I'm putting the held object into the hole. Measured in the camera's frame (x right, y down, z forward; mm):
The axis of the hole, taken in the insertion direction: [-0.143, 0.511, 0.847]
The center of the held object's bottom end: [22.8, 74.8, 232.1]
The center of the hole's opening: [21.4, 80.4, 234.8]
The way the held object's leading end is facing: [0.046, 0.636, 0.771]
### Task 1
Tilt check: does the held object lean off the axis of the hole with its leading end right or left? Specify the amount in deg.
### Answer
right, 11 degrees

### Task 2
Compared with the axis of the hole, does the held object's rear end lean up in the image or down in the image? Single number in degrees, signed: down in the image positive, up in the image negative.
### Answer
-8

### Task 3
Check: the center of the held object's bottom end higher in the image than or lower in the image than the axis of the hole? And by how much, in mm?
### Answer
higher, 3.4 mm
